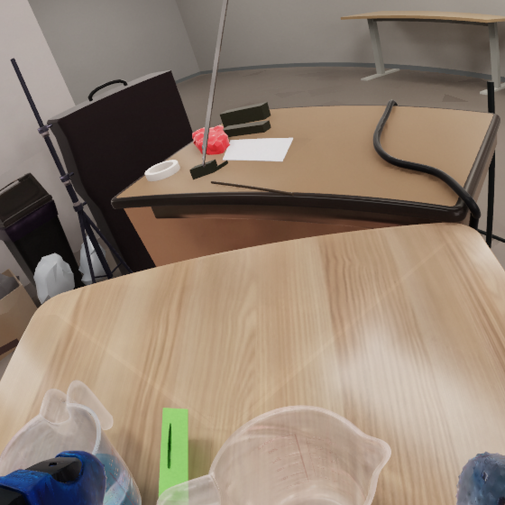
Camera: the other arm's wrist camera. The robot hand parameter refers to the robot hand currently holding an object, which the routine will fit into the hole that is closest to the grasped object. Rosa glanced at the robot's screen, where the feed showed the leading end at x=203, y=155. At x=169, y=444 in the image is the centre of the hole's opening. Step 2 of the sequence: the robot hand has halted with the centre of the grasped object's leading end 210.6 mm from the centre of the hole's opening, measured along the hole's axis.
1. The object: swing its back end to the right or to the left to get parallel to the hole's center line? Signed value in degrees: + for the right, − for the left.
0

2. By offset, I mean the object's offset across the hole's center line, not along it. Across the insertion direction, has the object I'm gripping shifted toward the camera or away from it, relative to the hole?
It has shifted toward the camera.

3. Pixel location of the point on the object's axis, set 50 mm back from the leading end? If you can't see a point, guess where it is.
x=216, y=53

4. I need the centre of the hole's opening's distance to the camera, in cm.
35.6 cm

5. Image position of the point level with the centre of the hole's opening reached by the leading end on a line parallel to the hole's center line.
x=172, y=454
